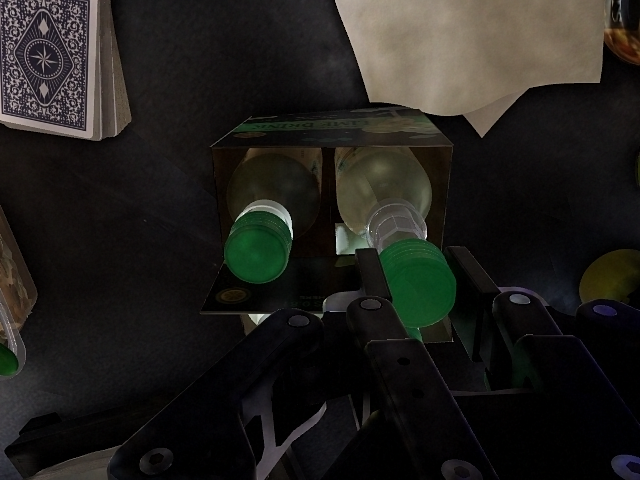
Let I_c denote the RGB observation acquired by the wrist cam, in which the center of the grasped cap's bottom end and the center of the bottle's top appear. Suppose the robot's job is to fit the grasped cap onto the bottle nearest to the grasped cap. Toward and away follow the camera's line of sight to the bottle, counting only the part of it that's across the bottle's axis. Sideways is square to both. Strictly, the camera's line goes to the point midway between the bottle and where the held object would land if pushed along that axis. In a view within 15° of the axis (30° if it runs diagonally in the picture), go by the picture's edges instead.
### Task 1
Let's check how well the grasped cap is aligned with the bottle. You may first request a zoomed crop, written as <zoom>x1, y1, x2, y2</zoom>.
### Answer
<zoom>340, 180, 470, 310</zoom>
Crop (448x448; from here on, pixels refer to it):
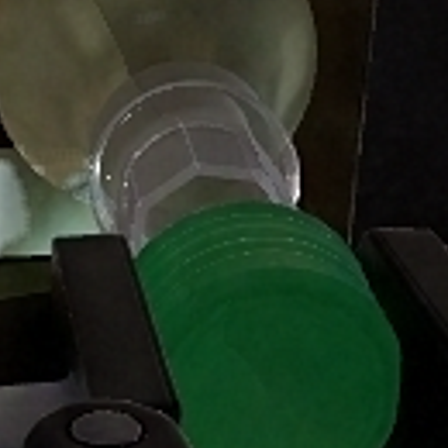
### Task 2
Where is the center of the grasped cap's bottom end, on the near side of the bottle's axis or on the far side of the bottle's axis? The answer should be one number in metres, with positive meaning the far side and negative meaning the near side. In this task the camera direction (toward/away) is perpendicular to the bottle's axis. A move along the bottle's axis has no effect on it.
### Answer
-0.002
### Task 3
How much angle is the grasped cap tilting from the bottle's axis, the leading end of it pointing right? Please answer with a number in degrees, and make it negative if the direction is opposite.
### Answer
-1
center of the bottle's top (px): [214, 244]
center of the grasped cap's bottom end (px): [236, 311]
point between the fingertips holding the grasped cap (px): [236, 318]
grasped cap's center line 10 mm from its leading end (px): [255, 357]
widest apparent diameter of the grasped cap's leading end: 253 px
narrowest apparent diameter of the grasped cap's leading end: 222 px
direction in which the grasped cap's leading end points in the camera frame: [-0.01, -0.38, 0.92]
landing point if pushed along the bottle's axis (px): [208, 227]
